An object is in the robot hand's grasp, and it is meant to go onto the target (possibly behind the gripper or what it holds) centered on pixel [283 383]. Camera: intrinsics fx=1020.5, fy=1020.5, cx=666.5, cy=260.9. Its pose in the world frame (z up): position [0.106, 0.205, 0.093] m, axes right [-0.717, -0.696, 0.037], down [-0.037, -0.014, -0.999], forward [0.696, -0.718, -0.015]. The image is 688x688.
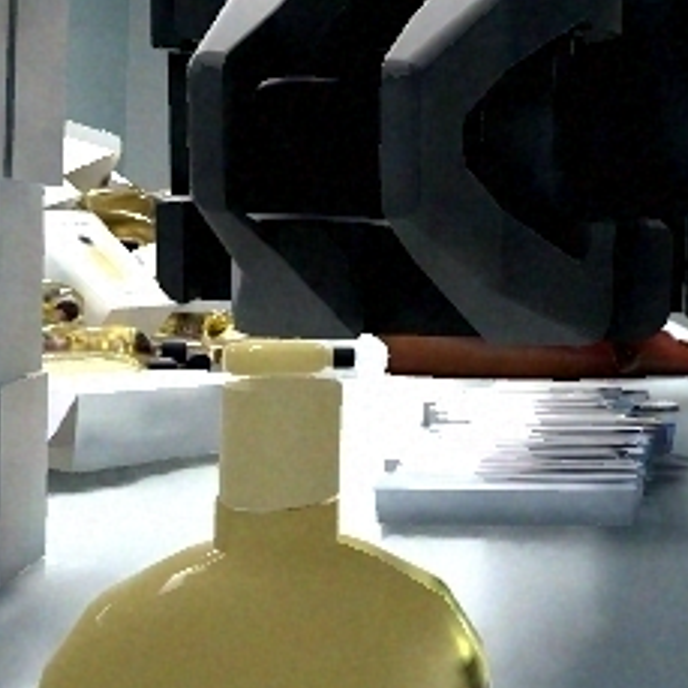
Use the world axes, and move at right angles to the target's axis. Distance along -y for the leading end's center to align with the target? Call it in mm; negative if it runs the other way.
-4.1

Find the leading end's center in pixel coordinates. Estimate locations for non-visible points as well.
[324, 223]

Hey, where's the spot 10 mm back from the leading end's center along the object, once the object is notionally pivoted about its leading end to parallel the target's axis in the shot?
[327, 127]

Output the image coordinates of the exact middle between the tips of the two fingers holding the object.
[300, 135]

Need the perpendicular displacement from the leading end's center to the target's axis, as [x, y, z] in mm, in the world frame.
[-0.2, 4.1, 0.0]

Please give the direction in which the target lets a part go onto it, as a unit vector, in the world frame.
[0.00, 0.00, -1.00]

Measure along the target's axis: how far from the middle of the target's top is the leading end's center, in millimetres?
16.4 mm

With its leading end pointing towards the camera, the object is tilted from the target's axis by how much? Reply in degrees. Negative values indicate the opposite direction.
+2

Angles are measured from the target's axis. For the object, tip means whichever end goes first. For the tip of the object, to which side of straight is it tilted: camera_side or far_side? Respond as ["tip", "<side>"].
["tip", "camera_side"]

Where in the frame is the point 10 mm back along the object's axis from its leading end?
[328, 128]

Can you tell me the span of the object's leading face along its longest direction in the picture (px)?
151 px

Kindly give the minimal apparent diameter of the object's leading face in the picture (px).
7 px

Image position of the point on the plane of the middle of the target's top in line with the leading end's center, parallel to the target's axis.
[319, 380]

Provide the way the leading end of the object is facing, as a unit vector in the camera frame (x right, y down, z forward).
[-0.03, 1.00, -0.03]

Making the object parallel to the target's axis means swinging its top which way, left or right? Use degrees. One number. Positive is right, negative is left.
-1

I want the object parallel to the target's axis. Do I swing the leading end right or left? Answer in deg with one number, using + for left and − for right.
-1

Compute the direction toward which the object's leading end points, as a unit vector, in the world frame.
[-0.03, 0.03, -1.00]
